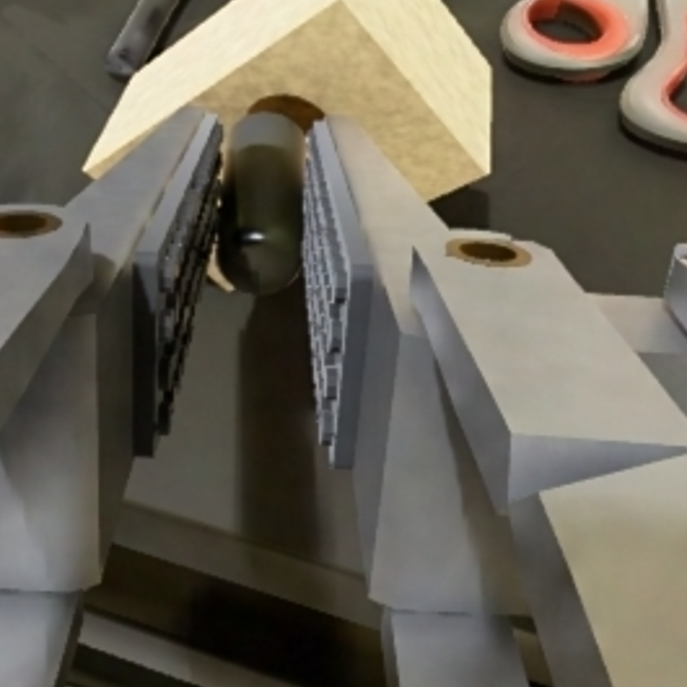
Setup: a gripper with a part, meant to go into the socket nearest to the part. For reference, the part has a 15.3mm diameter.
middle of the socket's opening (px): (287, 132)
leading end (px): (266, 146)
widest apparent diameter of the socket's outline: 94 px
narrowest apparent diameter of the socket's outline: 72 px
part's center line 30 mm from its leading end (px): (258, 255)
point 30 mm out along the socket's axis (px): (256, 243)
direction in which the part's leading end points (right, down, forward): [0.03, -0.67, 0.74]
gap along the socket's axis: 5.8 mm
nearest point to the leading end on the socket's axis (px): (282, 151)
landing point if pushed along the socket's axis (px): (272, 127)
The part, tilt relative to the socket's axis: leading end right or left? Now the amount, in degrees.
left, 8°
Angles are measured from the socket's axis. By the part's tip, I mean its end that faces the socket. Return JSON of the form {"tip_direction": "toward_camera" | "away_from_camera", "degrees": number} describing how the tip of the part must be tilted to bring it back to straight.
{"tip_direction": "toward_camera", "degrees": 6}
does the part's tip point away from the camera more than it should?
yes
